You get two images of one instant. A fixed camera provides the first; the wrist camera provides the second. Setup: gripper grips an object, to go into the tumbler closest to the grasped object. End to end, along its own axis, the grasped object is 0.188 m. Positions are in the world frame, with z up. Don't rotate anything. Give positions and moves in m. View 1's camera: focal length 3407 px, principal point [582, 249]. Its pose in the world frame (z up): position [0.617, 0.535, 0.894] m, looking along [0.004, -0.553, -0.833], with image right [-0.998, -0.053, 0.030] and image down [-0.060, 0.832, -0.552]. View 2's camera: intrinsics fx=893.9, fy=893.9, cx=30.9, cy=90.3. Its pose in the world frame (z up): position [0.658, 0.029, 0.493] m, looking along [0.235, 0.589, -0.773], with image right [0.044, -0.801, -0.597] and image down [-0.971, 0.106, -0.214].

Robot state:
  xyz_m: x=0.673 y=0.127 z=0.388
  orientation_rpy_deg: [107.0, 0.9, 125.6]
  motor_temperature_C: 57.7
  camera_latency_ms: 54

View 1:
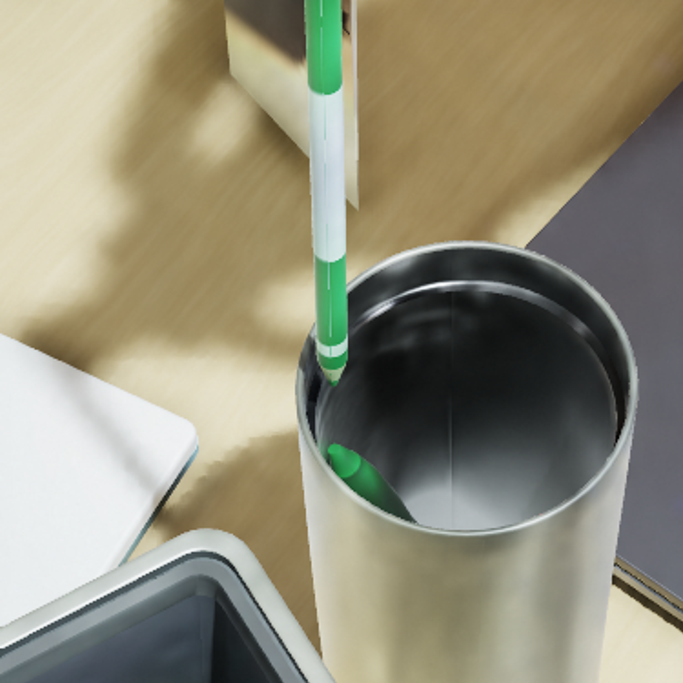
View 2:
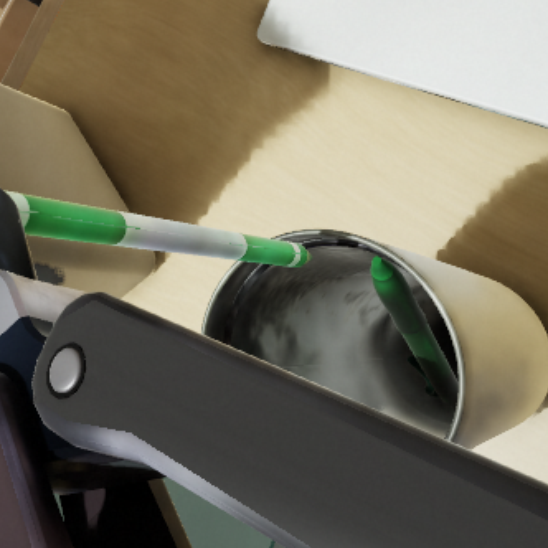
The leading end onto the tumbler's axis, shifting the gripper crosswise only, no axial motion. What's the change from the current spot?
x=-0.031 y=-0.002 z=0.000
